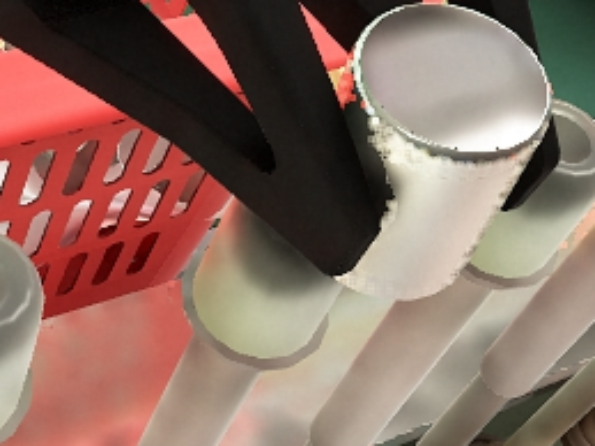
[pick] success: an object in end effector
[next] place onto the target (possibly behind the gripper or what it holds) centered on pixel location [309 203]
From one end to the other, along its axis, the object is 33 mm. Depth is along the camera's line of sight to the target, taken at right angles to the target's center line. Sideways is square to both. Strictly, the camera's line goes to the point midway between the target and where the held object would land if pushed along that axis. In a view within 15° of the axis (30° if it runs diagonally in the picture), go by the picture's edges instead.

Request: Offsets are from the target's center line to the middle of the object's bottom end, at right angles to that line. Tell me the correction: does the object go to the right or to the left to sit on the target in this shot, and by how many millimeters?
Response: To the left, 10 millimeters

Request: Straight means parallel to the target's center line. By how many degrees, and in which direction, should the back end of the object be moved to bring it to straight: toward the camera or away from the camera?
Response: 5°, away from the camera

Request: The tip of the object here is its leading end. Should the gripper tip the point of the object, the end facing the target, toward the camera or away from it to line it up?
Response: Toward the camera

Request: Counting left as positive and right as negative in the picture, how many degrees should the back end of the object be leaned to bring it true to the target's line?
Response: -4°

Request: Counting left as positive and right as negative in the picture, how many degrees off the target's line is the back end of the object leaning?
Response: 4°
